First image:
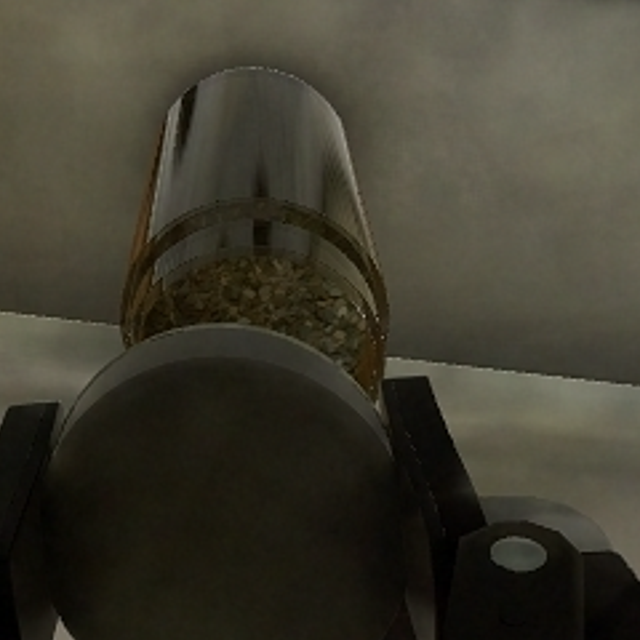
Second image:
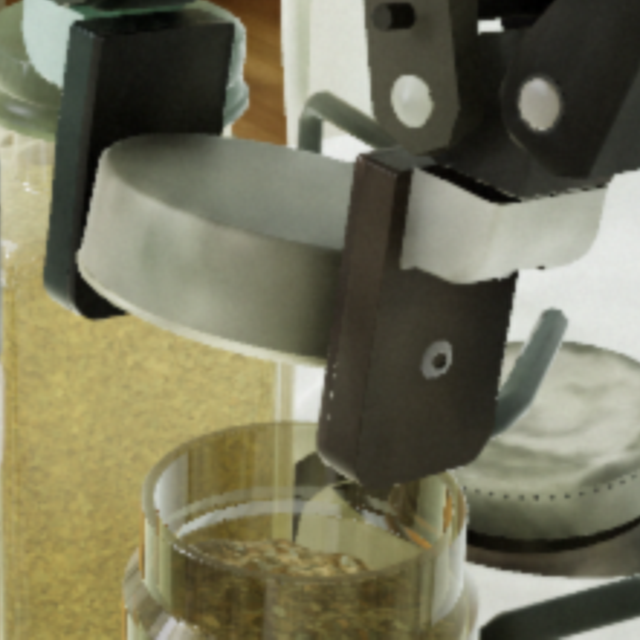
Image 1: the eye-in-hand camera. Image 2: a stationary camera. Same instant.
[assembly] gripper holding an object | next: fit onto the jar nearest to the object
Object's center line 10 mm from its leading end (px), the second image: (283, 218)
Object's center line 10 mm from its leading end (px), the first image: (222, 528)
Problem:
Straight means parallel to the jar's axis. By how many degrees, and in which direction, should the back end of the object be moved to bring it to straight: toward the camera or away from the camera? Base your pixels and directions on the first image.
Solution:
13°, away from the camera
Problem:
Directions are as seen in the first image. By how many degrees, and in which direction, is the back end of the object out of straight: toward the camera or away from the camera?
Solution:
13°, toward the camera
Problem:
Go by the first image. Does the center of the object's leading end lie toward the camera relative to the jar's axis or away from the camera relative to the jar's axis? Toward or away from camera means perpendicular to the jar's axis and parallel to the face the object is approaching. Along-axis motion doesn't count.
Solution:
Away
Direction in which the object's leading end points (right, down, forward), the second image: [-0.19, 0.96, 0.22]
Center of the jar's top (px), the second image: (303, 496)
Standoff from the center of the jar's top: 25.2 mm
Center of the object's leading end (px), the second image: (265, 299)
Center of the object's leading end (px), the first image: (223, 491)
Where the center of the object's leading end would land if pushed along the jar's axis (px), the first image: (226, 382)
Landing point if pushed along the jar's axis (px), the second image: (260, 489)
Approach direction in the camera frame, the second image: [0.00, 0.94, 0.34]
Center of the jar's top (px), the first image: (253, 364)
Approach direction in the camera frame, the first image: [0.07, -0.34, 0.94]
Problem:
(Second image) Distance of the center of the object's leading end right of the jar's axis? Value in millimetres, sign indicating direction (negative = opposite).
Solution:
-5.1
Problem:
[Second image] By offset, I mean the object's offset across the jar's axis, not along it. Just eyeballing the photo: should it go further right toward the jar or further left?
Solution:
It should go further right.
